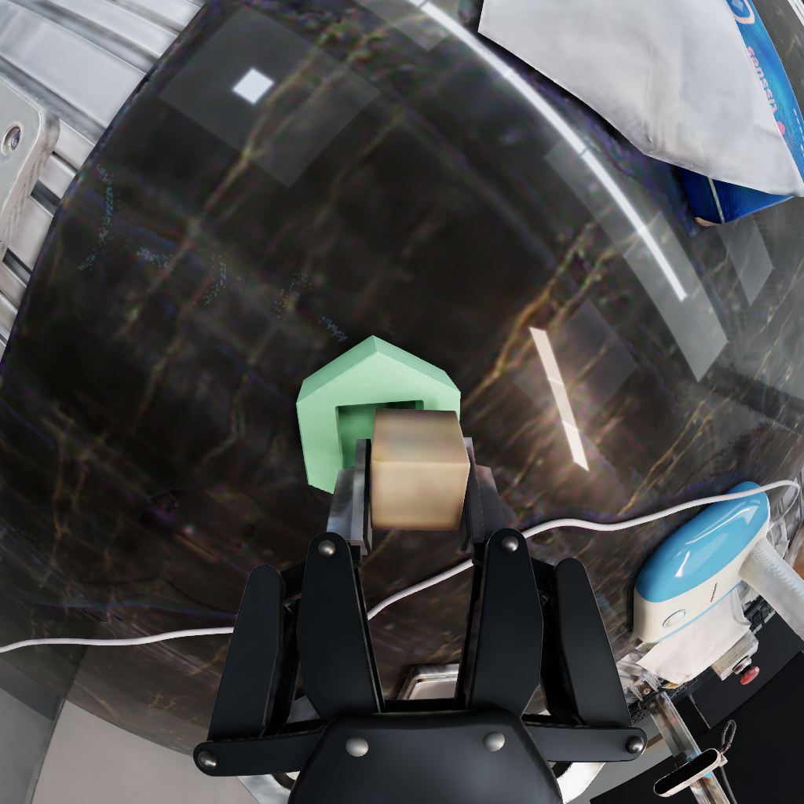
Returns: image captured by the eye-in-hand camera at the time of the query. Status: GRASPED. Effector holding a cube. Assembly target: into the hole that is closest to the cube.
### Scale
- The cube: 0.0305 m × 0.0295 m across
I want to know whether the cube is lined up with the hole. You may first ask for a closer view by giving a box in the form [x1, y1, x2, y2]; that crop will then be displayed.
[260, 340, 540, 620]
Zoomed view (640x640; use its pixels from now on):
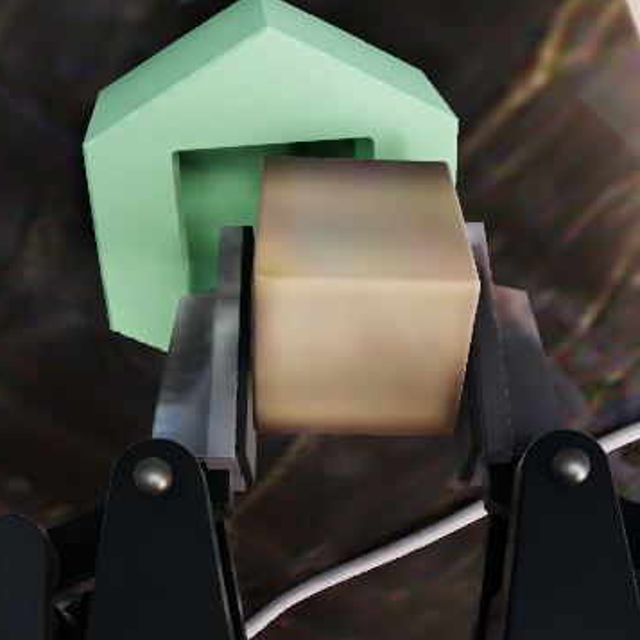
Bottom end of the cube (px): [351, 231]
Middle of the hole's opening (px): [277, 231]
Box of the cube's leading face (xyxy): [262, 153, 448, 301]
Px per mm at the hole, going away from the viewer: 5.1
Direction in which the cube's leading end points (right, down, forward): [-0.01, -0.47, 0.88]
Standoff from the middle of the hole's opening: 3.3 mm
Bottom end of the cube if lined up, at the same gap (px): [279, 240]
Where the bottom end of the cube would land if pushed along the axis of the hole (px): [348, 223]
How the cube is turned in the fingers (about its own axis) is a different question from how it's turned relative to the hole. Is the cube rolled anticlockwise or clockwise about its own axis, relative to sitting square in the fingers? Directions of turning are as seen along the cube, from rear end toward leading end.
Clockwise
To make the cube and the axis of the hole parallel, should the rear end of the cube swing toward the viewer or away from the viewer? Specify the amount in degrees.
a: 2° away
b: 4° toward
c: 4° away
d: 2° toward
b
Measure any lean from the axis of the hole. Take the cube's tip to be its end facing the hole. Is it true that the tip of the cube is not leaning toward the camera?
No
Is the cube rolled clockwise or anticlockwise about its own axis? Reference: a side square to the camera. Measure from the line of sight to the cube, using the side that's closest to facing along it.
Clockwise
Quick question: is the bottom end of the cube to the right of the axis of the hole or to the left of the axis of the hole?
Right
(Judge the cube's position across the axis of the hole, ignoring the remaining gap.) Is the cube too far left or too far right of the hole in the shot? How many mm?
Right, 12.3 mm
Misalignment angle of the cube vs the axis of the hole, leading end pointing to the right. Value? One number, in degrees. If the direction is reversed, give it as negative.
+8
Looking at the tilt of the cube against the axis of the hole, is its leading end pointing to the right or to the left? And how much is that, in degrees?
8° right
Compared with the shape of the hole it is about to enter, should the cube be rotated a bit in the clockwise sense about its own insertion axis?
No
